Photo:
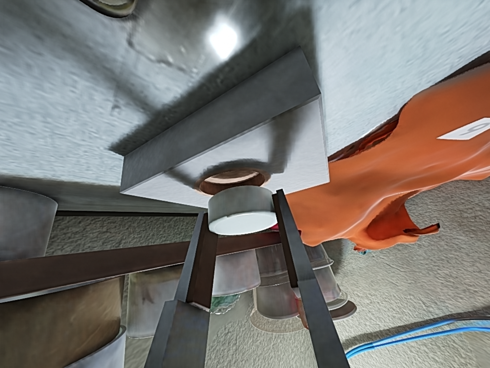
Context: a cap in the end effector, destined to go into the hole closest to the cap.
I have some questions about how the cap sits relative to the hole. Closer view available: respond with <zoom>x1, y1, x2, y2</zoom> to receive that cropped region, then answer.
<zoom>180, 140, 310, 270</zoom>
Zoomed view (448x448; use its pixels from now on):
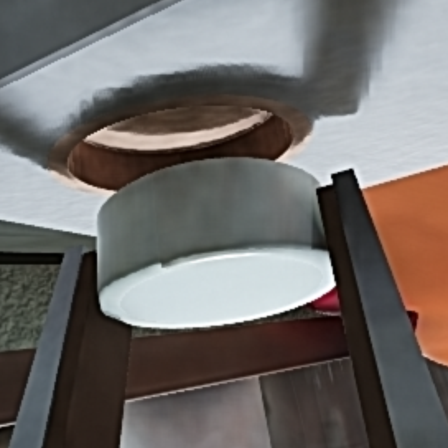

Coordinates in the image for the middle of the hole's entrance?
[183, 156]

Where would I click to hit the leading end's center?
[211, 211]

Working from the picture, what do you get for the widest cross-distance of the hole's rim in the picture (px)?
228 px

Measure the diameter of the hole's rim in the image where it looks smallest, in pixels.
82 px

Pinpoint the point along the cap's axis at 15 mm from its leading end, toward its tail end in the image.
[222, 291]

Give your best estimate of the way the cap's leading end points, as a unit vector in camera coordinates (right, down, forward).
[-0.13, -0.86, 0.50]

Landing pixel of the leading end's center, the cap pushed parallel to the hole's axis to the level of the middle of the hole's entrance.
[202, 153]

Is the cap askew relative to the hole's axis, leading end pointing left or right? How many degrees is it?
right, 1°

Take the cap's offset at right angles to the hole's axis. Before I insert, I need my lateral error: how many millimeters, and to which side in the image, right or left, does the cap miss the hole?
3.7 mm, right

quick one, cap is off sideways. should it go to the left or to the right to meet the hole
to the left

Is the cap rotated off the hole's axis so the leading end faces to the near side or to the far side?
far side

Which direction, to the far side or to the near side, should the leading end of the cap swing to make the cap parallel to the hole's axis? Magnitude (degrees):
near side, 9°
